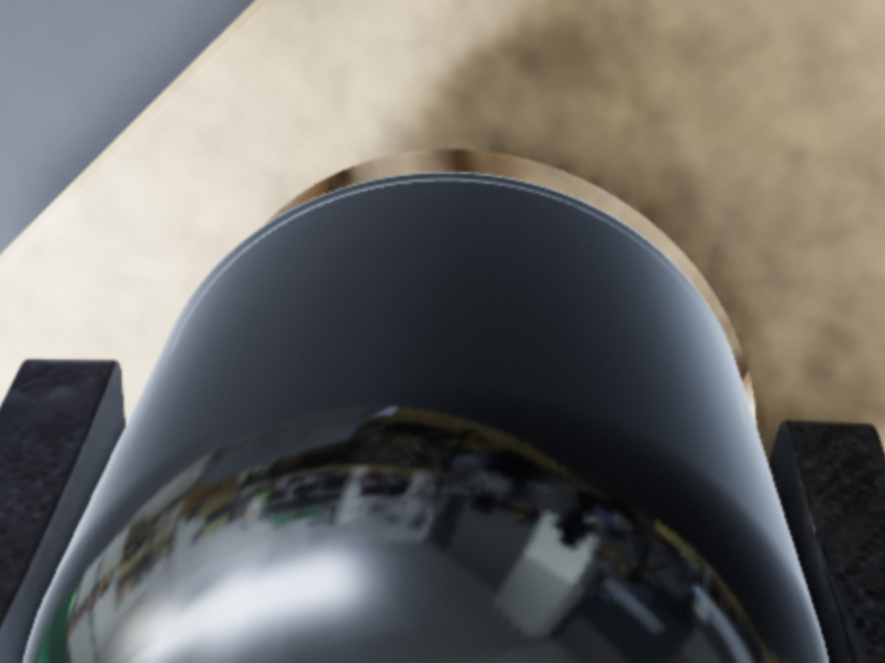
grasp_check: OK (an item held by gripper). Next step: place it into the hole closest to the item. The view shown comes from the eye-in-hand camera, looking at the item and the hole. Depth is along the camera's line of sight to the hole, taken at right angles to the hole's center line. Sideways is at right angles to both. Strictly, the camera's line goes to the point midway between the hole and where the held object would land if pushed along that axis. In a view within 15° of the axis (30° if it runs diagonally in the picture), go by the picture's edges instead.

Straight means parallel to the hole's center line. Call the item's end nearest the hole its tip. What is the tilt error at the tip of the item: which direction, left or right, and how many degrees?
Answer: Left, 12°

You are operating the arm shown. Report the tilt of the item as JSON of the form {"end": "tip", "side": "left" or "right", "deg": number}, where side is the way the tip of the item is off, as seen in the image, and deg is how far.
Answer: {"end": "tip", "side": "left", "deg": 12}

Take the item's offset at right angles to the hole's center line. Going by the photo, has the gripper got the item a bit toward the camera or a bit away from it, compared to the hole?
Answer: A bit toward the camera, 3 mm.

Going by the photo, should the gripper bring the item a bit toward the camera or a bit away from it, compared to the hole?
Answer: A bit away from the camera, 3 mm.

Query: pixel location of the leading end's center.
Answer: (450, 451)

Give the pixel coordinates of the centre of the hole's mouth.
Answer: (471, 418)

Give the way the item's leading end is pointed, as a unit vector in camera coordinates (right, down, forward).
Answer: [-0.02, -0.36, 0.93]

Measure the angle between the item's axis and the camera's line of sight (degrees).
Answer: 32

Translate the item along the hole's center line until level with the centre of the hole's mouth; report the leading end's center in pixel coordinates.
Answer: (478, 391)

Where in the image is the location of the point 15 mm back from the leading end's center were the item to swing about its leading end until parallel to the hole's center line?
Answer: (403, 548)
